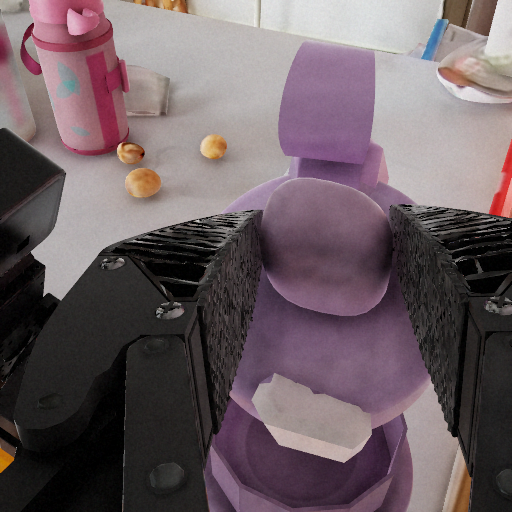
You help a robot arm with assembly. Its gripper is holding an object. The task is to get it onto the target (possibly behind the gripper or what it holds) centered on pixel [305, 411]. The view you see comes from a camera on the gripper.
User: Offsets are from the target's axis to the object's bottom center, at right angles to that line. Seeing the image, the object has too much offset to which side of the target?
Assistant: The right
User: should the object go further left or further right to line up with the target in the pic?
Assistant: further left
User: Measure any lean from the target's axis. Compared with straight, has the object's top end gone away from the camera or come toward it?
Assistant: Toward
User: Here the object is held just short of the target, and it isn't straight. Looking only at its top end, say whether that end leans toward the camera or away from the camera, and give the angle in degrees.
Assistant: Toward the camera, 19°
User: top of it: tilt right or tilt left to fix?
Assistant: right
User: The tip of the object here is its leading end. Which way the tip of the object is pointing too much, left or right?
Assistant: It points too much to the right.
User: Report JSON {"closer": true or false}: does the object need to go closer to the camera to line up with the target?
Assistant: {"closer": true}
